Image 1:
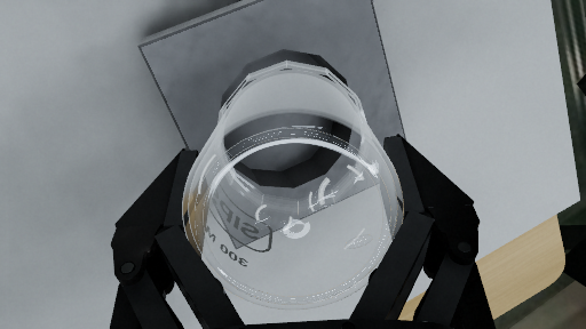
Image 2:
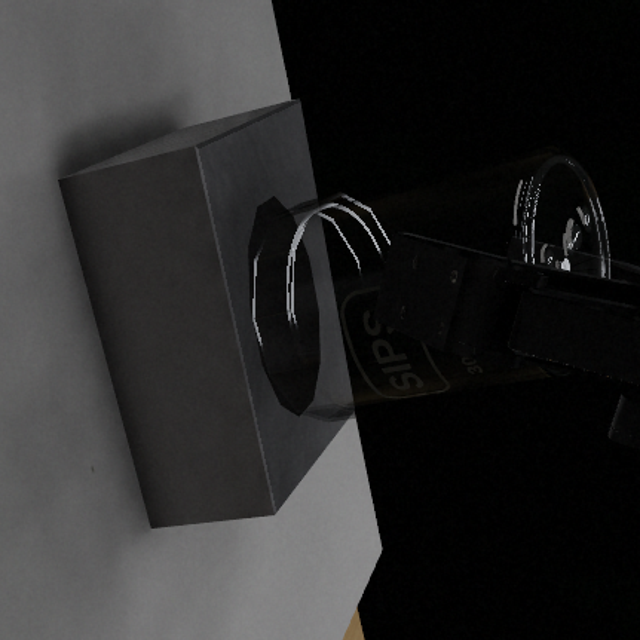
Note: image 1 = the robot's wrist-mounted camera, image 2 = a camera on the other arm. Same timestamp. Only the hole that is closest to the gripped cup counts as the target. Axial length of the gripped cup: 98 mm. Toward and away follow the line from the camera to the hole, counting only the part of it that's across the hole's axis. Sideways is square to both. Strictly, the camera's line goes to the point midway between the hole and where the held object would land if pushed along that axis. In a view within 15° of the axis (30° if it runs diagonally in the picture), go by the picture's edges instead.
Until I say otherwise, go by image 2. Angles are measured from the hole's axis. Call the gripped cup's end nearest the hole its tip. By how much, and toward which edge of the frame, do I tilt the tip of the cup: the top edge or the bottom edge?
1.8° toward the top edge
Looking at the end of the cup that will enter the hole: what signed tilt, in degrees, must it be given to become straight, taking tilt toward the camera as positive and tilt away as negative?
15.9°
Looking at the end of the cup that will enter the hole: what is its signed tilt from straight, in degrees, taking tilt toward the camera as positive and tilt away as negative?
-15.9°
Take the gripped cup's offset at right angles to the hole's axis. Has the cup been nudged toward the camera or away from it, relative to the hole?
Toward it
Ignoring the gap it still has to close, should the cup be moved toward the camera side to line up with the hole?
No
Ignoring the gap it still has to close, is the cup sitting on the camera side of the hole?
Yes
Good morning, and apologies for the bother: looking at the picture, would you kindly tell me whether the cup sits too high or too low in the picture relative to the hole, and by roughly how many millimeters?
Too low, by 3.8 mm
